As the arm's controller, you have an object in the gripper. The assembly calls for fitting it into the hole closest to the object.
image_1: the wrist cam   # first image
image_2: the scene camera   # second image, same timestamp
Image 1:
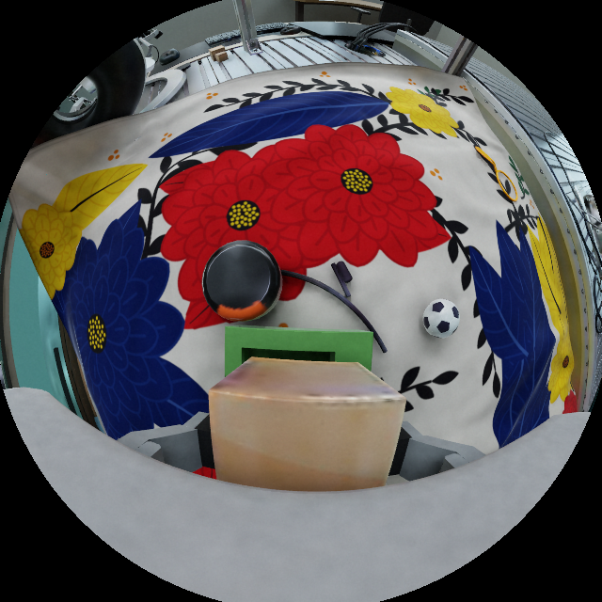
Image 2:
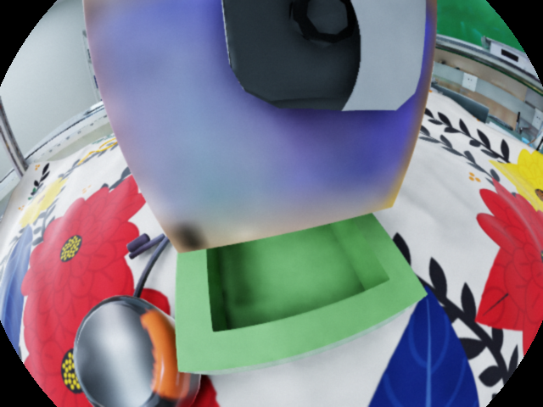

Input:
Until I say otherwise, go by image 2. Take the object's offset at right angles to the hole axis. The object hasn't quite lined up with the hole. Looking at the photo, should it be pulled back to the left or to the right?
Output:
It should be pulled back to the right.

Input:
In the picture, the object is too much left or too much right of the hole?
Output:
Too much left

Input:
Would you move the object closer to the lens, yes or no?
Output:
Yes
